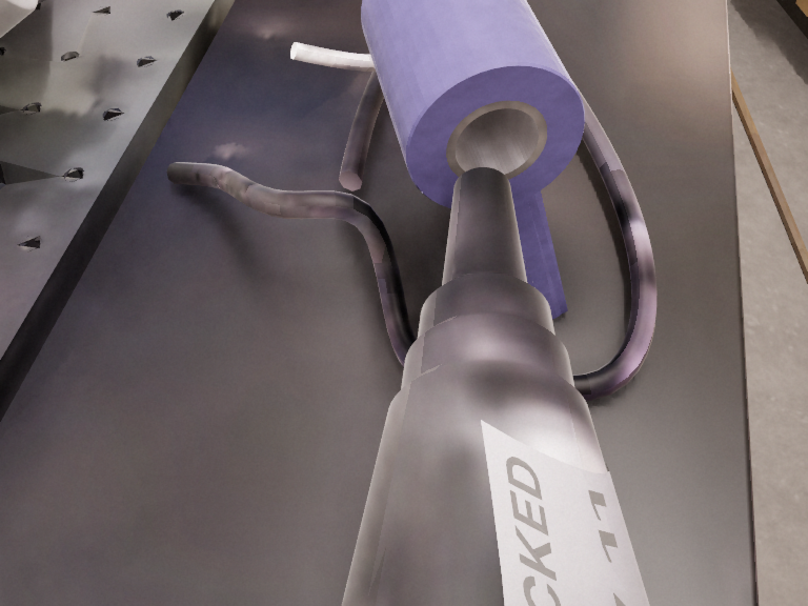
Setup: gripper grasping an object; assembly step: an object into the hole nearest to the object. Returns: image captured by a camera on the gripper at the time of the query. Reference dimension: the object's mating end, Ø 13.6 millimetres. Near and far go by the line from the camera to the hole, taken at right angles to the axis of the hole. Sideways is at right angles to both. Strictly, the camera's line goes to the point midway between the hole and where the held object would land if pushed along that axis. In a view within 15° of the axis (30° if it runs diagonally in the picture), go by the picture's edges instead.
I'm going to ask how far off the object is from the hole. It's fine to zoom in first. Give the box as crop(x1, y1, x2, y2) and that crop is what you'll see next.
crop(320, 30, 730, 440)
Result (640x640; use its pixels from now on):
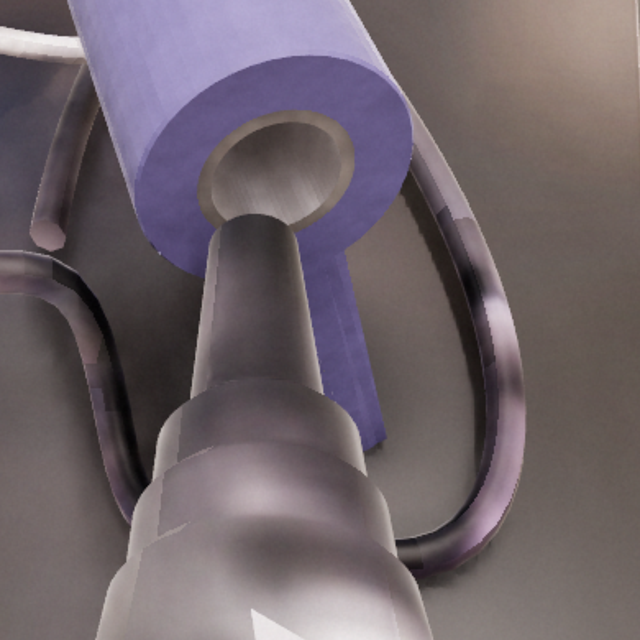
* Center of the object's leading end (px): (253, 247)
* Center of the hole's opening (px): (276, 178)
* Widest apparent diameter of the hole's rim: 137 px
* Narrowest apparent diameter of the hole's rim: 99 px
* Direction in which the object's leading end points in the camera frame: [0.04, -0.77, 0.64]
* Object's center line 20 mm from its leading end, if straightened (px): (304, 376)
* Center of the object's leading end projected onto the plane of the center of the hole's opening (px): (233, 197)
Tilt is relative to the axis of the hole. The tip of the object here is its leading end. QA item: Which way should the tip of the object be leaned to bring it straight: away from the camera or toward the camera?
The tip should be leaned 5.5° toward the camera.
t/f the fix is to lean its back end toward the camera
false
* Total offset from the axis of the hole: 5.5 mm
